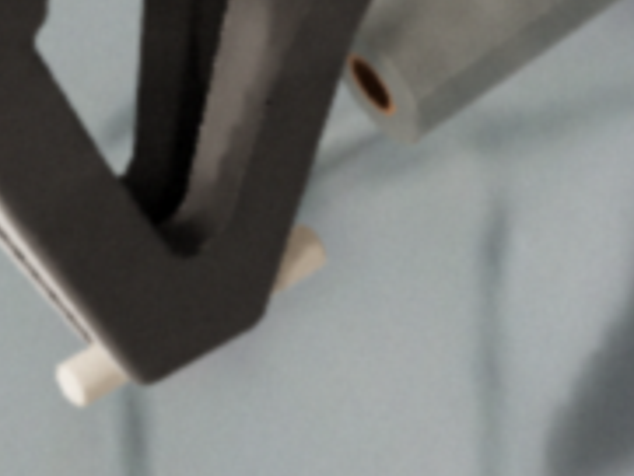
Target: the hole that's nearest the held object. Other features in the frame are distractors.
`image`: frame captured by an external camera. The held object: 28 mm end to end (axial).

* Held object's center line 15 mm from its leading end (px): (184, 320)
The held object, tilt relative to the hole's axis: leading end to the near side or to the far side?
Far side
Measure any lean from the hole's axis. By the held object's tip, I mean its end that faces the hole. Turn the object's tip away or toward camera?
toward
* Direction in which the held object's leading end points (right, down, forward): [0.80, -0.47, 0.37]
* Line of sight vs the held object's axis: 69°
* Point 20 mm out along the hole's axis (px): (202, 201)
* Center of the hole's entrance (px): (371, 84)
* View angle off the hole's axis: 72°
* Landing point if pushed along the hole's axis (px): (419, 169)
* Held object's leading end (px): (314, 243)
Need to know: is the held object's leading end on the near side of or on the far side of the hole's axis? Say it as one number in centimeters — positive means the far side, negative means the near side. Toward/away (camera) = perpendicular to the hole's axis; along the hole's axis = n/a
+0.3
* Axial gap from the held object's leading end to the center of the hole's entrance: 1.3 cm
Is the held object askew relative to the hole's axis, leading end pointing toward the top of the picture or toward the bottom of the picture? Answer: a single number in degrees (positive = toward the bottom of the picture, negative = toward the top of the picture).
+4
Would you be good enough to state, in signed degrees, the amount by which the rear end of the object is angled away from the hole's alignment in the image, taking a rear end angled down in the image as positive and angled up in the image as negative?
-4°
